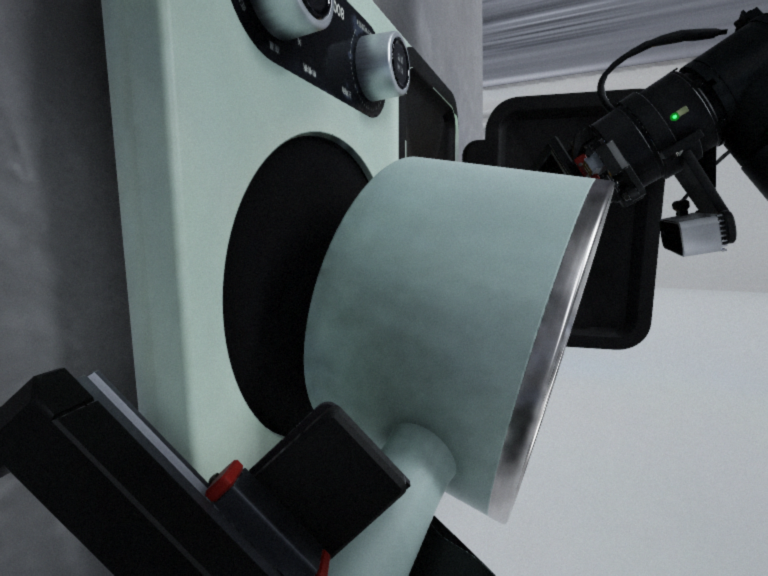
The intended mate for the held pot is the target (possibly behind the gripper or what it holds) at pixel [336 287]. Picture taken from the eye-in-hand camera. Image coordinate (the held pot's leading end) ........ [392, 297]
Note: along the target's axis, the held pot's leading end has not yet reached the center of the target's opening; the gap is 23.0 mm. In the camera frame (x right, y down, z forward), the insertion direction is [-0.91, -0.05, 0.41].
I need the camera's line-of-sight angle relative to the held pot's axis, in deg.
66
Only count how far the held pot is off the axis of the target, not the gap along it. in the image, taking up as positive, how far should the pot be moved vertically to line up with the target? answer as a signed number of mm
+3.2 mm
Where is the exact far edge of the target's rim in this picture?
[392, 292]
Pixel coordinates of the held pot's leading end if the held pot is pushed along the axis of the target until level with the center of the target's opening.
[356, 294]
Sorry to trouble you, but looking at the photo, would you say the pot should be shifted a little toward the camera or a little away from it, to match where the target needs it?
toward
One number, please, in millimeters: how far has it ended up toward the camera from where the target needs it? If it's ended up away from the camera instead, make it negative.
-24.3 mm
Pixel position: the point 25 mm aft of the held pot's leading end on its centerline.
[432, 310]
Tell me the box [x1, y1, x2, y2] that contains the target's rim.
[223, 132, 392, 441]
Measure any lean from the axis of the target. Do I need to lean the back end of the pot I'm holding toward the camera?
No.
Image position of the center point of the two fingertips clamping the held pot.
[381, 475]
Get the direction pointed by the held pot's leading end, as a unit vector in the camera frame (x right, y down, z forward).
[-0.86, -0.27, 0.44]
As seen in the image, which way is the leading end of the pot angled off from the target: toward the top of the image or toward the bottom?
top
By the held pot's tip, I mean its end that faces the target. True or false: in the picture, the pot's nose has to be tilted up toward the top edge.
False
